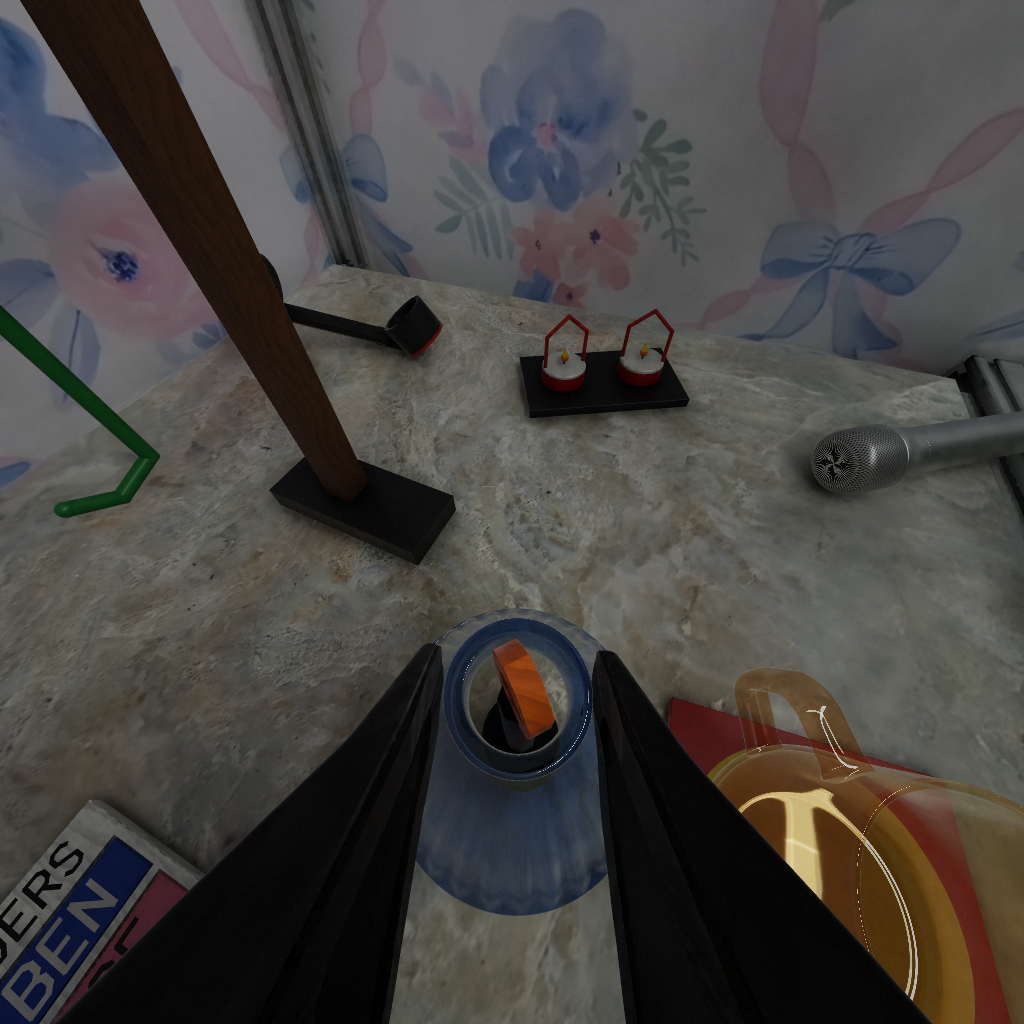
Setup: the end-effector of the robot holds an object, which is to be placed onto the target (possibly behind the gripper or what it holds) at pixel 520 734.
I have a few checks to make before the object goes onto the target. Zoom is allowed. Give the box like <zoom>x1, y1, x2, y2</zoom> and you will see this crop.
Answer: <zoom>250, 480, 790, 1020</zoom>
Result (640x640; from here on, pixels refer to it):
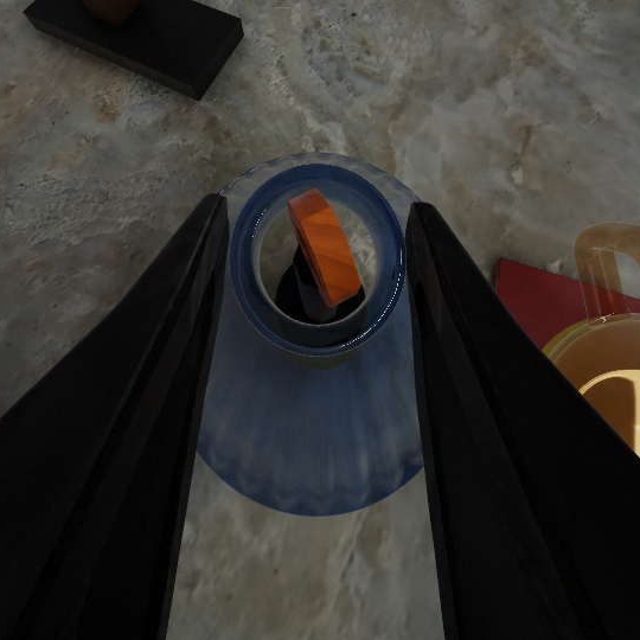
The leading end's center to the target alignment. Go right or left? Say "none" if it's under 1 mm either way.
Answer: Right
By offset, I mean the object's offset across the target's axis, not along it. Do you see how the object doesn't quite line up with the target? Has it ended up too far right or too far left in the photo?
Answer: It's ended up too far left.
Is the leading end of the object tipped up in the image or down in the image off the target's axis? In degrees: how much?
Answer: Up, 0.8 degrees
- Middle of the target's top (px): (320, 301)
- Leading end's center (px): (315, 300)
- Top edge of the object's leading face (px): (314, 153)
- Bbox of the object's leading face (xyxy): [161, 153, 471, 514]
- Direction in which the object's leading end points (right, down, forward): [0.00, 0.57, 0.82]
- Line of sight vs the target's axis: 6.5 degrees
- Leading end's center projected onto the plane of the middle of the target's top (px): (315, 301)
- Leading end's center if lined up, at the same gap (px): (320, 300)
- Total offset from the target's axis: 1.6 mm
